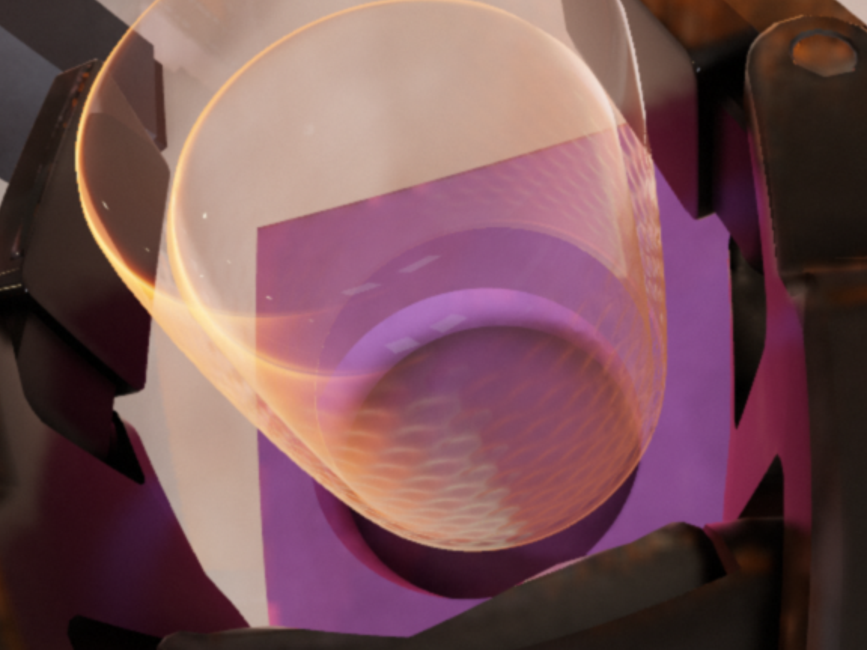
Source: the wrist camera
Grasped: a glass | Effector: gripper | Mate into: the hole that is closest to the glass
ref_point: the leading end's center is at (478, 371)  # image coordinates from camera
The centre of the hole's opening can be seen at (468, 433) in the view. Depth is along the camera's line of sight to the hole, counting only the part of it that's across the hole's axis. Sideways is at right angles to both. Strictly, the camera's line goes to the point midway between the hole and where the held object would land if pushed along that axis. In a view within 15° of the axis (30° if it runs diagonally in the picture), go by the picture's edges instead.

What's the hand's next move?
Move the glass 0.0093 m left and 0.0037 m closer to the camera. Then push it straight in.
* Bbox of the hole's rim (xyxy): [310, 288, 642, 598]
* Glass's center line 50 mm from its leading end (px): (420, 253)
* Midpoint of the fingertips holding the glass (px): (336, 22)
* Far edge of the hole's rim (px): (395, 312)
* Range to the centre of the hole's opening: 16.1 cm
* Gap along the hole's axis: 0.0204 m
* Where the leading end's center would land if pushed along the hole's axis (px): (495, 401)
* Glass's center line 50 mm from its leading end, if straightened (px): (415, 250)
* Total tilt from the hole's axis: 1 degree
